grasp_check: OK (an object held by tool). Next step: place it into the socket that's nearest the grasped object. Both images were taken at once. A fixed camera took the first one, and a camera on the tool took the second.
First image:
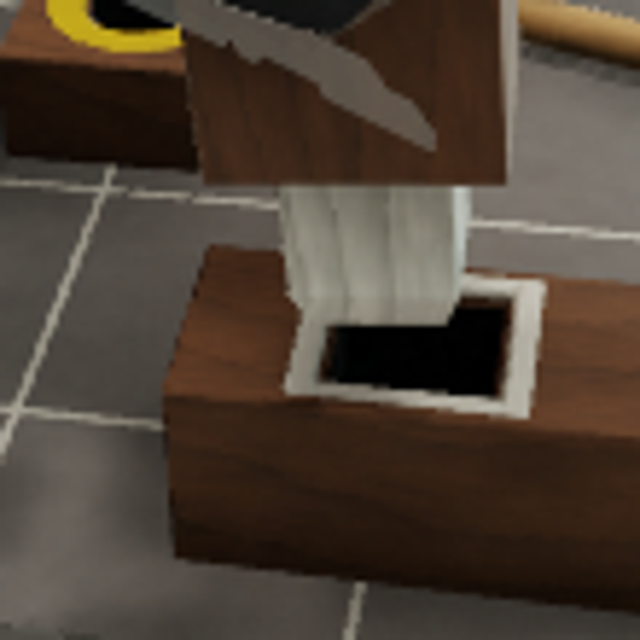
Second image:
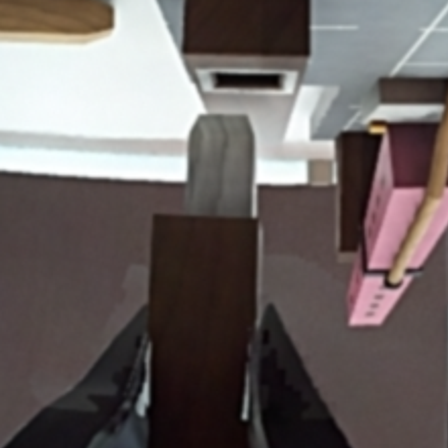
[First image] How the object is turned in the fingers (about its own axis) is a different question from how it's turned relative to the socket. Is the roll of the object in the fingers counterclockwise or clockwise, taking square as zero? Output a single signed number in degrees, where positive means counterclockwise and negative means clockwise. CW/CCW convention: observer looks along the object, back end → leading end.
0

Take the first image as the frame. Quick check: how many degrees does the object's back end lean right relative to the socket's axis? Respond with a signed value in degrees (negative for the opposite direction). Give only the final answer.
-4

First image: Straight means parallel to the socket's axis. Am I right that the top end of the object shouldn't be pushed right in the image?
No

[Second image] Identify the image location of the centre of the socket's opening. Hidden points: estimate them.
(247, 82)

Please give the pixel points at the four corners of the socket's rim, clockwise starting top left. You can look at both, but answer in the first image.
(341, 280), (512, 297), (499, 395), (318, 376)

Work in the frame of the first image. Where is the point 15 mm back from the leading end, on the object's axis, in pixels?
(368, 121)

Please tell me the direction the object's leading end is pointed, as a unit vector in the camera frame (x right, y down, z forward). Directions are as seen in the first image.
[0.12, 0.79, 0.61]

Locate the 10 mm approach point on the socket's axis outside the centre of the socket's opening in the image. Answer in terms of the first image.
(419, 231)

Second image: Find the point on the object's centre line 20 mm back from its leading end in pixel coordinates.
(220, 247)

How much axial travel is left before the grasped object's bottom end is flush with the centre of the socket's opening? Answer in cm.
0.69 cm

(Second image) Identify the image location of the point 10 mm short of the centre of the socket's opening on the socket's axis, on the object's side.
(245, 143)

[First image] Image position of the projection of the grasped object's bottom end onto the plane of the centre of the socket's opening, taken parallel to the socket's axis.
(382, 361)

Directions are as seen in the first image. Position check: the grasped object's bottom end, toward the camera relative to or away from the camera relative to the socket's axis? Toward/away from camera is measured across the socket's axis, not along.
Toward

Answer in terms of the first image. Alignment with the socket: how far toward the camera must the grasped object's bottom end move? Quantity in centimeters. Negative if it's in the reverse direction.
-0.30

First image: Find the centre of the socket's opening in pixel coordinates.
(417, 336)

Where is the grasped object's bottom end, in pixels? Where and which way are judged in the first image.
(383, 290)

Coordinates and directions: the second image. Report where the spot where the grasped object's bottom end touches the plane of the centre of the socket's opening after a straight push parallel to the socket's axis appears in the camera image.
(226, 78)

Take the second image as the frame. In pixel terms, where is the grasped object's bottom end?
(225, 121)

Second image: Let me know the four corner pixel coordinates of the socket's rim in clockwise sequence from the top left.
(210, 72), (283, 74), (280, 90), (214, 89)

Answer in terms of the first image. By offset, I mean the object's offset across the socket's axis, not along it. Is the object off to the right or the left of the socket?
It's off to the left.

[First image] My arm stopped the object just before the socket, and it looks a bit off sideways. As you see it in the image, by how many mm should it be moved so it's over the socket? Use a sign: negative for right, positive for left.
-2.6 mm

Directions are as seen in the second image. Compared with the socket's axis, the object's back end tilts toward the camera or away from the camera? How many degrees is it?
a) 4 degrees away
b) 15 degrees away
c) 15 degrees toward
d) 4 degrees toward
d
